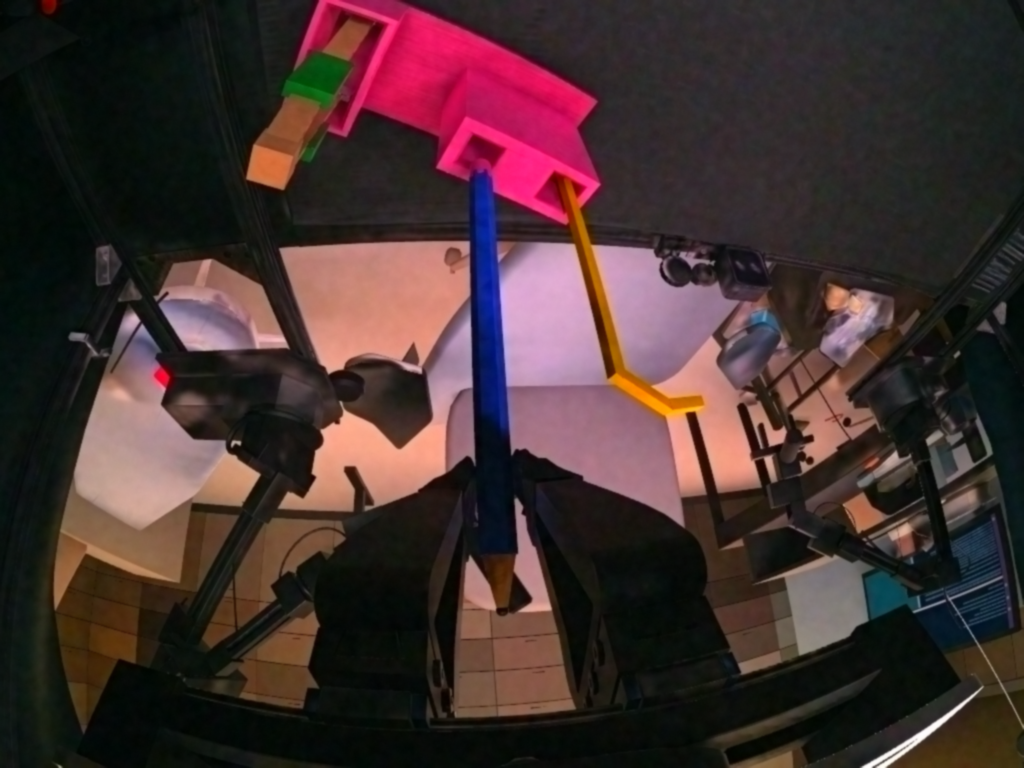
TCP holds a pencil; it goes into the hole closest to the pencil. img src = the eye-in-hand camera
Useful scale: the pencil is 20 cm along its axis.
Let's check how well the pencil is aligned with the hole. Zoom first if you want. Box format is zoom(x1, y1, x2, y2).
zoom(400, 90, 520, 210)
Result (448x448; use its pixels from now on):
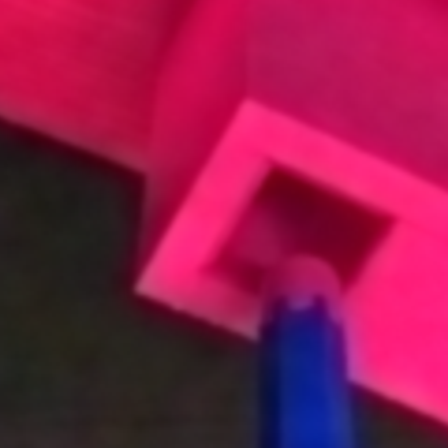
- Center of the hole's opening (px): [296, 244]
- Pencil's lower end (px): [300, 282]
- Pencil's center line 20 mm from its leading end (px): [303, 368]
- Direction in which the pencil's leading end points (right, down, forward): [-0.07, -0.88, 0.48]
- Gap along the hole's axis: 8 mm
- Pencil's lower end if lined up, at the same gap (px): [298, 271]
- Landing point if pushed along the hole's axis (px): [299, 255]
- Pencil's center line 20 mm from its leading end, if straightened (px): [303, 358]

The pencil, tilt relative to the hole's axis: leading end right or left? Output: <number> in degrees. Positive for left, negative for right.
-0.3

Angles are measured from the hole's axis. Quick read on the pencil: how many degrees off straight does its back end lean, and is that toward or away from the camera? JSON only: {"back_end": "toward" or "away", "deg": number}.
{"back_end": "away", "deg": 4.3}
